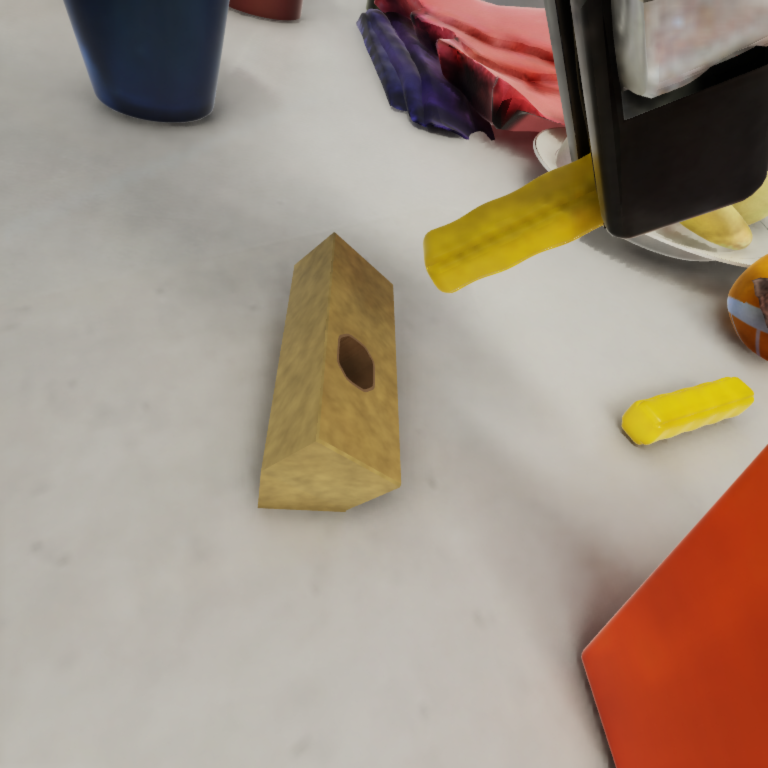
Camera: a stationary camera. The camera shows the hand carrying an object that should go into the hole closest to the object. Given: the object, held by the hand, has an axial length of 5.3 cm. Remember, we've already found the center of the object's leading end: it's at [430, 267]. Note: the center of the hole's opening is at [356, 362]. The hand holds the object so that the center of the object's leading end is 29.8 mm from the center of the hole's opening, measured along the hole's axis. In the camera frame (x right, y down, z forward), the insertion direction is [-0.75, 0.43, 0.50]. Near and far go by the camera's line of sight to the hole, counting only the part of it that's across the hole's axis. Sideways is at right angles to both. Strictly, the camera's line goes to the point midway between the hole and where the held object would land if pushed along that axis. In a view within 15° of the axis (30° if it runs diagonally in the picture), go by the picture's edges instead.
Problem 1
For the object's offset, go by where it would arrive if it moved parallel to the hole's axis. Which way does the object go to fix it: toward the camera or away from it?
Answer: Away from the camera, 5.4 mm.
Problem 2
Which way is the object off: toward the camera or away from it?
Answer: Toward the camera, 5.4 mm.
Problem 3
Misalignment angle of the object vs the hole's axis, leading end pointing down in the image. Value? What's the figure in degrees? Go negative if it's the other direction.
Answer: -9
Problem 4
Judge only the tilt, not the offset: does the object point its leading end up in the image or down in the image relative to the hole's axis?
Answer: Up
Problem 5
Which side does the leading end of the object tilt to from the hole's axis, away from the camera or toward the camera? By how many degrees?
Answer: Toward, 6°
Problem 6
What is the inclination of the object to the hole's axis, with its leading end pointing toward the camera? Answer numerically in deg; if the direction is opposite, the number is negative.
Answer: 6
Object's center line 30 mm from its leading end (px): [584, 195]
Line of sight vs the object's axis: 77°
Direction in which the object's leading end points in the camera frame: [-0.86, 0.33, 0.39]
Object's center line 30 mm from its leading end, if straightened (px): [572, 169]
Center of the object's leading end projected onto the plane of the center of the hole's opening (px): [326, 339]
